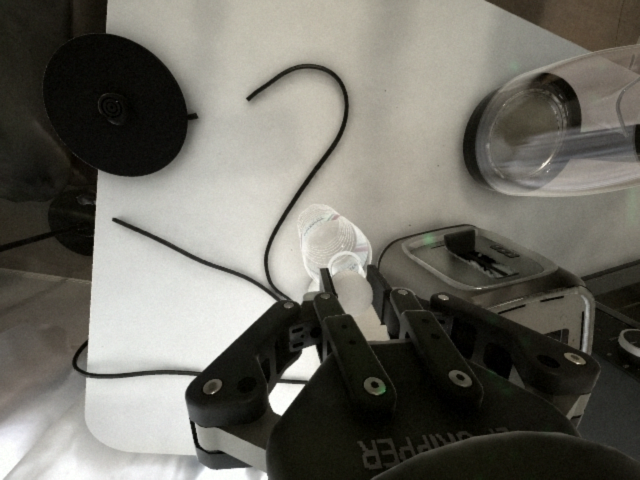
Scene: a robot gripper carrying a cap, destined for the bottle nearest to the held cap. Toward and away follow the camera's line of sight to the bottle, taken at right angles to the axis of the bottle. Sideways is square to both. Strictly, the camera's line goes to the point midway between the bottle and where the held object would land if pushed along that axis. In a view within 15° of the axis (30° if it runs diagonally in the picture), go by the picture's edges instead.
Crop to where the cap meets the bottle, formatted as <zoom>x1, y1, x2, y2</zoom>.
<zoom>290, 230, 390, 330</zoom>
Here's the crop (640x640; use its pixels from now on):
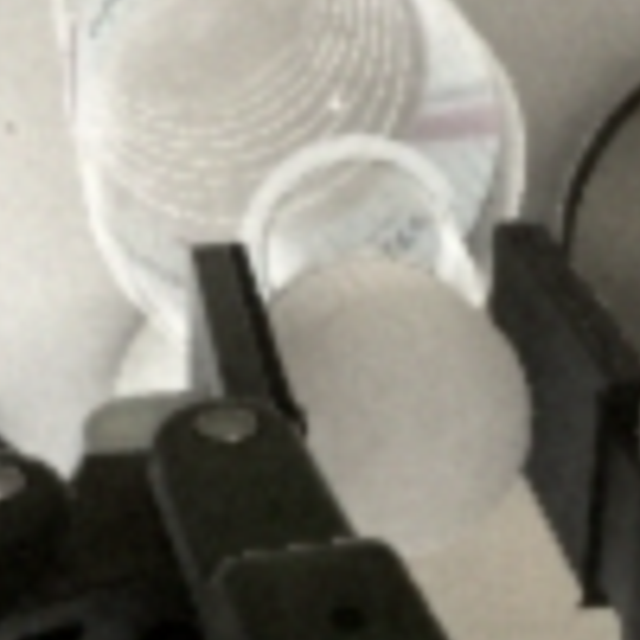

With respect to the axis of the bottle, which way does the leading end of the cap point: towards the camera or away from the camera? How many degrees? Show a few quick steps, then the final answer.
Leading end at (362, 377)
10 mm back along its center line: (382, 403)
If it were straight, that would be at (385, 422)
The difference has a component of 16.6 px towards the camera
At about 8.67 px/mm, that's 16.6 / 8.67 = 1.9 mm
Its back end leans asin(1.9 / 10) = 11° that way, so its leading end points away from the camera
Answer: 11° away

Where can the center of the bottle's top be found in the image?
(384, 301)

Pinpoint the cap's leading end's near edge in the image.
(300, 270)

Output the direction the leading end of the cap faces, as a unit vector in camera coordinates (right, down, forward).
[-0.10, -0.07, 0.99]

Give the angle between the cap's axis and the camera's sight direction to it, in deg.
19

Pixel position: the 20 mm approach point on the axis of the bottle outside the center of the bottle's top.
(432, 380)

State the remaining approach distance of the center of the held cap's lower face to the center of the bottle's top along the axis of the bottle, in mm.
11.9 mm

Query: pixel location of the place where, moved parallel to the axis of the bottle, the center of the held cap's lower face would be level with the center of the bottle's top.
(338, 331)
